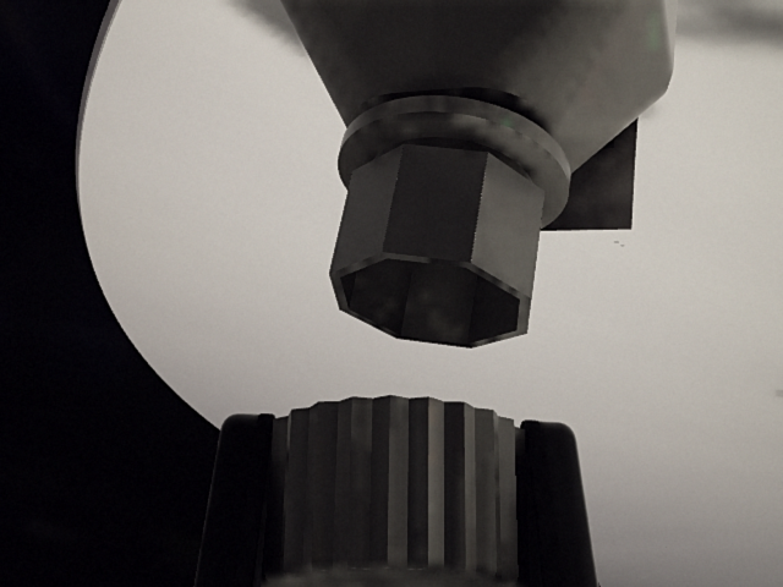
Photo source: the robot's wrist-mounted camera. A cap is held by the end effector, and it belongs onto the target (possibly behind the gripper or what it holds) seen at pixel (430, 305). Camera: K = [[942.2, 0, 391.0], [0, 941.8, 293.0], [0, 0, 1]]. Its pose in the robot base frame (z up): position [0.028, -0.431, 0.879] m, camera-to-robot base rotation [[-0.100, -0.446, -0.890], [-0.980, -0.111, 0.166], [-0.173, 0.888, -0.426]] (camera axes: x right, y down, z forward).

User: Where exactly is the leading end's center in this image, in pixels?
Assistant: (395, 440)
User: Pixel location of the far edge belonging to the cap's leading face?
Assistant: (390, 476)
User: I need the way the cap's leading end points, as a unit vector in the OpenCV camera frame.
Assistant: [0.02, -0.89, 0.45]
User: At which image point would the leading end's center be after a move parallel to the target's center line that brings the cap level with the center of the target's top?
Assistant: (417, 318)
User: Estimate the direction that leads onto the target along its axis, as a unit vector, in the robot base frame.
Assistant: [0.00, 0.00, -1.00]
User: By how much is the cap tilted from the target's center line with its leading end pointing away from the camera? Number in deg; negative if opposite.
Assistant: 1.3
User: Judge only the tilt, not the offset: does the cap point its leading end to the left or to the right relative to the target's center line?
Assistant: Left
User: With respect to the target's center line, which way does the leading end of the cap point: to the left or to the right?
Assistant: Left
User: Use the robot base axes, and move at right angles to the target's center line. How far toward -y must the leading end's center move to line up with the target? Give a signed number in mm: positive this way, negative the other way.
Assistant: 2.0
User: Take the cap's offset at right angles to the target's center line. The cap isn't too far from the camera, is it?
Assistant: Yes, it is.
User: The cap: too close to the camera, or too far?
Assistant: Too far
